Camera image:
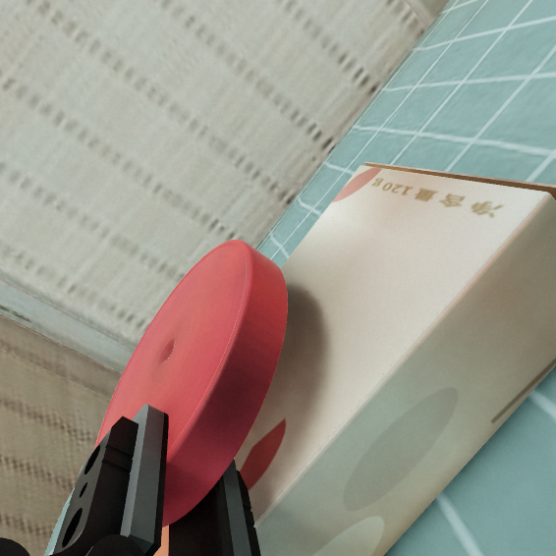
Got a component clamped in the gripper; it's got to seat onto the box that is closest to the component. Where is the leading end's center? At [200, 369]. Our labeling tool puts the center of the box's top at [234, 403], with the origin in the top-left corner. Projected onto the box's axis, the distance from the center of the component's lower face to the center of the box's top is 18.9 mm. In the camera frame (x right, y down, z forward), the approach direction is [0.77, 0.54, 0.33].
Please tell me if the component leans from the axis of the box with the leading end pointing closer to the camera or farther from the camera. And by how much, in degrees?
Closer, 1°
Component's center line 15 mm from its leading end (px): [166, 351]
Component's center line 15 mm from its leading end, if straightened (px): [167, 351]
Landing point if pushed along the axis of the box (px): [240, 390]
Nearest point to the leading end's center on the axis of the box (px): [194, 383]
